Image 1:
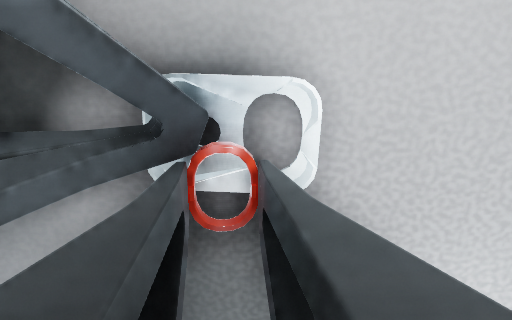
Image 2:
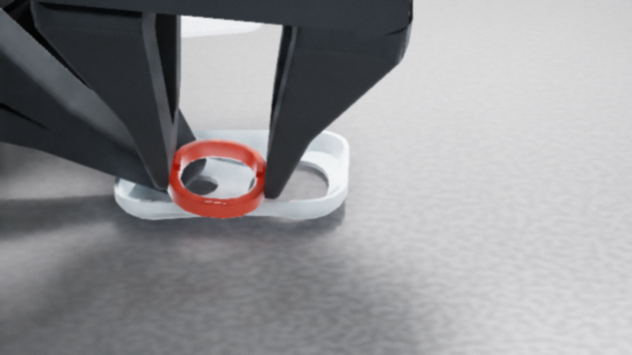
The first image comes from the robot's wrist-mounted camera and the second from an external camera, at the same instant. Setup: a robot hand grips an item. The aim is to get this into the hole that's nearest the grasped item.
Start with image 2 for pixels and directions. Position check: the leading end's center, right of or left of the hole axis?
Left
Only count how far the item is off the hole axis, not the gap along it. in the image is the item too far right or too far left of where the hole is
too far left
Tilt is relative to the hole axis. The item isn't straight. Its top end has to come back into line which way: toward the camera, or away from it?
away
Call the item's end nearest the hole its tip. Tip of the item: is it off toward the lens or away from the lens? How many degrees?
Away from the lens, 3°
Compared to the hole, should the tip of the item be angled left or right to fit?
Right.
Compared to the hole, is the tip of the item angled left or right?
Left.
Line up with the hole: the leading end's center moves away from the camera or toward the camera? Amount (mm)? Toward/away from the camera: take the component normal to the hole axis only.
14.3 mm away
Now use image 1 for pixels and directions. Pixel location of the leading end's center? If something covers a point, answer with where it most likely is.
(223, 185)
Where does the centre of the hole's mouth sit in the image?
(231, 136)
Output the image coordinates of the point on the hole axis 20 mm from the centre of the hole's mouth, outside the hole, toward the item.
(224, 156)
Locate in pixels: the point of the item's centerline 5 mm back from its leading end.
(223, 192)
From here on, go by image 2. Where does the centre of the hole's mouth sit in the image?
(233, 166)
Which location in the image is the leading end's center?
(217, 184)
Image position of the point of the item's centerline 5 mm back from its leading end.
(218, 165)
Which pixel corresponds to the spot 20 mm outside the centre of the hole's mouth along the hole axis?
(229, 88)
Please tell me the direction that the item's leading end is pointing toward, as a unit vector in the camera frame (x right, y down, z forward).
[-0.10, 0.85, 0.51]
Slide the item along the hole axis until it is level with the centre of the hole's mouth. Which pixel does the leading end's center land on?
(218, 197)
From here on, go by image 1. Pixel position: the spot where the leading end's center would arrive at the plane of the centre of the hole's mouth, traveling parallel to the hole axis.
(224, 181)
